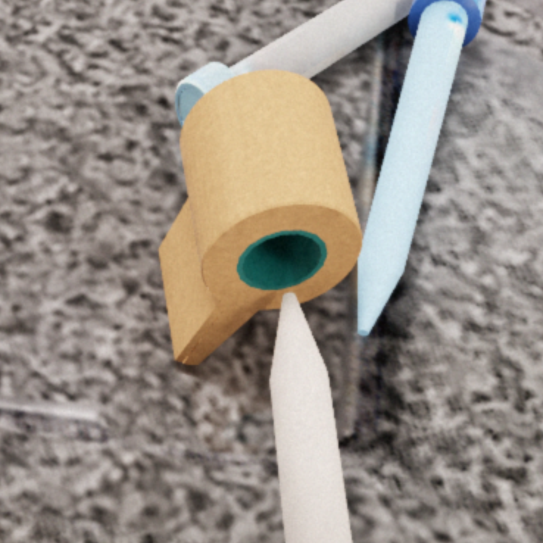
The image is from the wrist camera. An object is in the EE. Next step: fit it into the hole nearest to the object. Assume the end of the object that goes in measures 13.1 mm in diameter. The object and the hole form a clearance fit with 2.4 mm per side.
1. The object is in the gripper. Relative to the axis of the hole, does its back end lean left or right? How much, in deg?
Left, 4°
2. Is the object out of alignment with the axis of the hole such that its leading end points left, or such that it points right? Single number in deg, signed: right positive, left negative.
+4
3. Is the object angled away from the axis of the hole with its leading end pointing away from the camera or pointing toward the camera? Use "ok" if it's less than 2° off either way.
ok
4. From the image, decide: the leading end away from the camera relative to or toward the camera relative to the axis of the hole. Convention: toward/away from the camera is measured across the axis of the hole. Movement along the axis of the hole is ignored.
Away
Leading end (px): (289, 296)
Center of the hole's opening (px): (281, 261)
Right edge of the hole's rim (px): (321, 251)
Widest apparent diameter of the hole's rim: 80 px
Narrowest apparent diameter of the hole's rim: 49 px
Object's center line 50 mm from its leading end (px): (312, 491)
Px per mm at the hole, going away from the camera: 2.7
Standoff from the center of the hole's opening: 4 mm
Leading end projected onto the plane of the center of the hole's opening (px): (286, 283)
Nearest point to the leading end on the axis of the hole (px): (284, 274)
